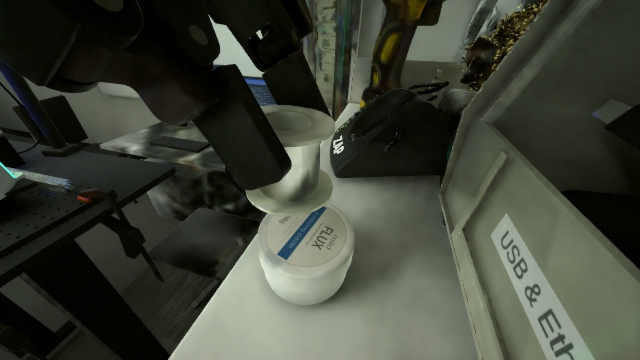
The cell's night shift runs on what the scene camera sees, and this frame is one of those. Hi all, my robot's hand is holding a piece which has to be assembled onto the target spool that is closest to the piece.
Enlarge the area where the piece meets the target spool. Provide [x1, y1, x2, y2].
[170, 90, 410, 330]
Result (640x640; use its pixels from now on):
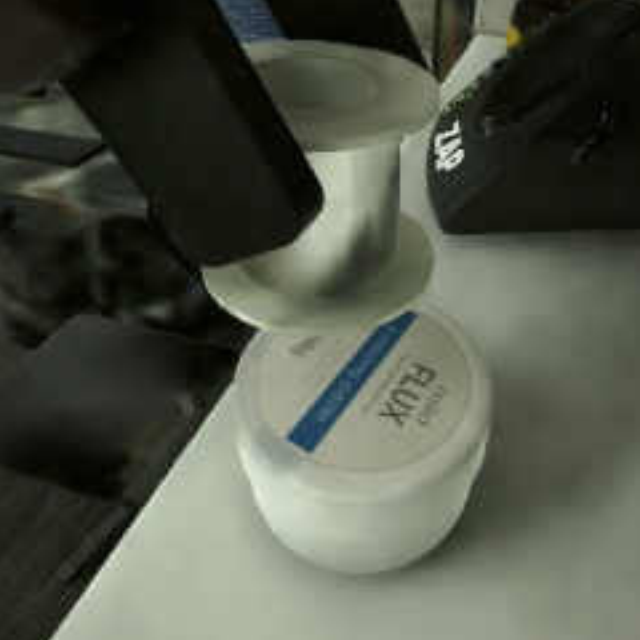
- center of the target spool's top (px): (363, 370)
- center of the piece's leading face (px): (319, 254)
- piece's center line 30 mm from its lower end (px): (312, 99)
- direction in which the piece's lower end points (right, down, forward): [-0.04, 0.83, 0.56]
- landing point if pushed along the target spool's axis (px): (327, 370)
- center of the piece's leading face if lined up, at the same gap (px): (361, 255)
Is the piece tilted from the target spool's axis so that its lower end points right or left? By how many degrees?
left, 1°
